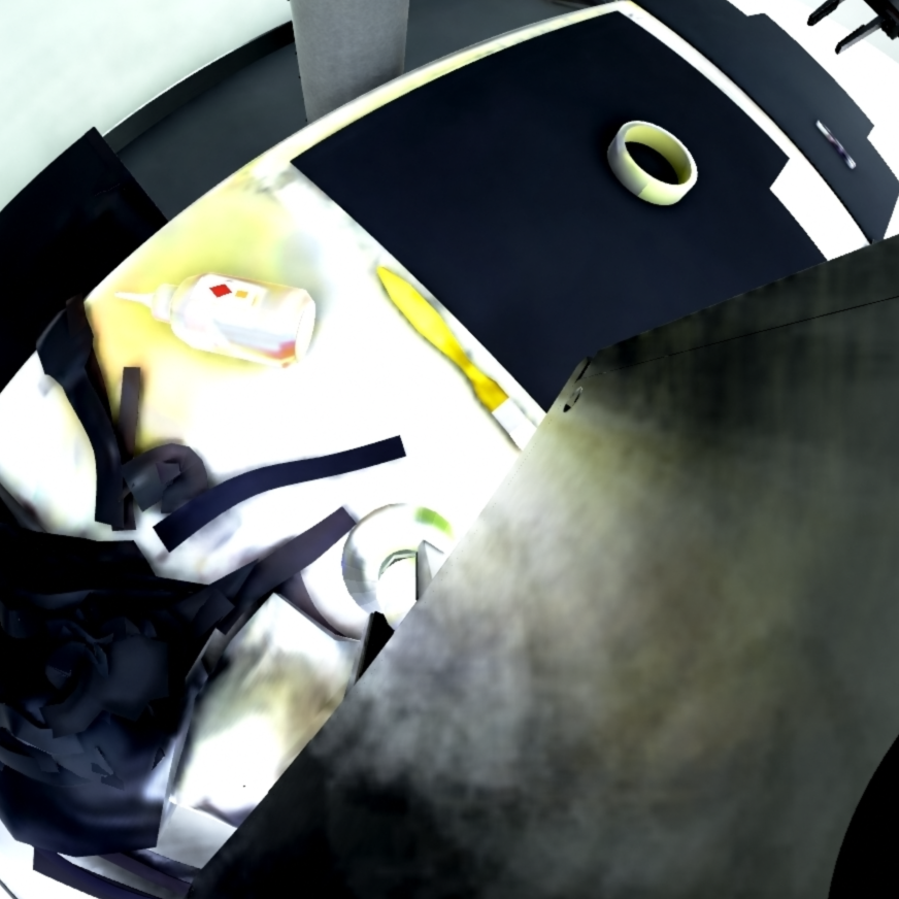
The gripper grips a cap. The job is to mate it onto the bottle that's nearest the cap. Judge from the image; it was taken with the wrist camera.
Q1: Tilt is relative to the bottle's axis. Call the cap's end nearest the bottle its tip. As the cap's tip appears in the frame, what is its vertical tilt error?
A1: Tip tilted up
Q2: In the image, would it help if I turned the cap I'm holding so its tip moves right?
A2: Yes
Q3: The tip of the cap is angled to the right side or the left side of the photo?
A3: It is angled to the left side.
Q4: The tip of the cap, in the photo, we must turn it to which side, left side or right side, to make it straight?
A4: right
